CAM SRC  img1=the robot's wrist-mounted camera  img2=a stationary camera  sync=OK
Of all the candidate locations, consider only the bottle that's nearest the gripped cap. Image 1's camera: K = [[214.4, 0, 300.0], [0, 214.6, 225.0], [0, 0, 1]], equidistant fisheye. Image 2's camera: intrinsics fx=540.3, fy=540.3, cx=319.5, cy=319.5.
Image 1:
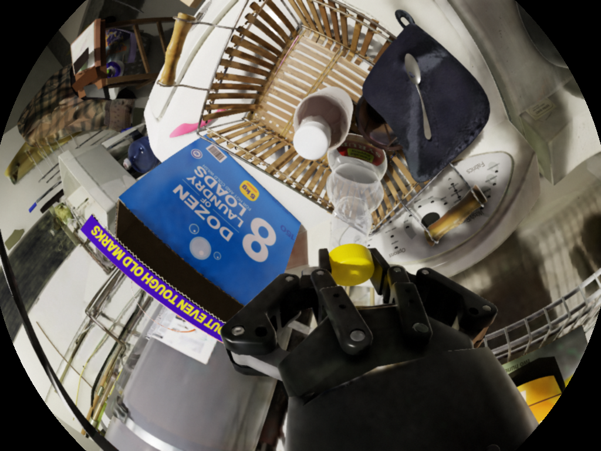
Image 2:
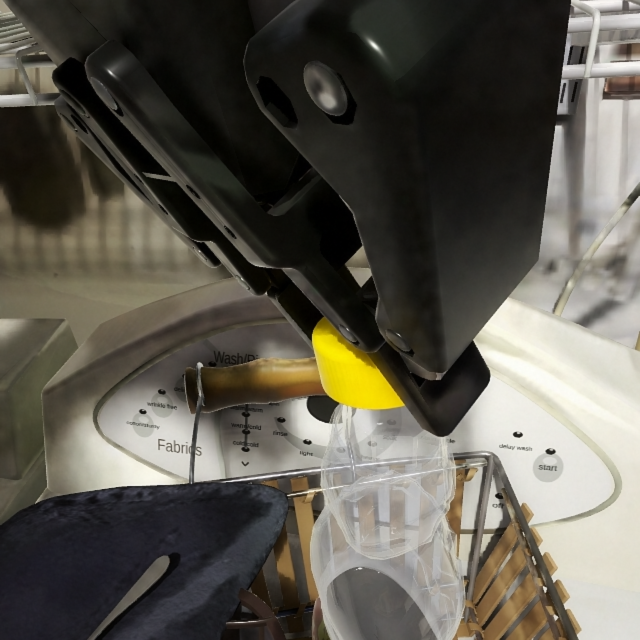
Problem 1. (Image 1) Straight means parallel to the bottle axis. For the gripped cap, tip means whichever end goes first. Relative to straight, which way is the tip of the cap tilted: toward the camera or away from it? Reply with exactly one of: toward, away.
toward
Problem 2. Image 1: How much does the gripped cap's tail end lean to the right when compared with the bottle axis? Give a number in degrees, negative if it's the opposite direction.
+13
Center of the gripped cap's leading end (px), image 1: [348, 258]
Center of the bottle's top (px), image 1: [346, 250]
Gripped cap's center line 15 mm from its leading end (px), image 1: [351, 274]
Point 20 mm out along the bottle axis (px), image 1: [343, 269]
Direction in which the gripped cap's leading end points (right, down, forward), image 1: [0.01, -0.66, 0.75]
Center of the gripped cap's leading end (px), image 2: [385, 372]
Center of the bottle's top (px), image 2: [394, 400]
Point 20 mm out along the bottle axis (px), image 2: [394, 344]
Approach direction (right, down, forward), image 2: [0.08, 0.80, 0.59]
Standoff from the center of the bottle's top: 9.1 mm
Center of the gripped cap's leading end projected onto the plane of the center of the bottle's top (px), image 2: [385, 396]
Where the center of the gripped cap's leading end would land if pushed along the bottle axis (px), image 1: [349, 250]
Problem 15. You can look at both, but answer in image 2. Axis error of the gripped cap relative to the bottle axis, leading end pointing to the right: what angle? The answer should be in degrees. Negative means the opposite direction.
+7
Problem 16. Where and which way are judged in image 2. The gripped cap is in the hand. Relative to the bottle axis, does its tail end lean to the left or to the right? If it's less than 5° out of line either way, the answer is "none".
Left
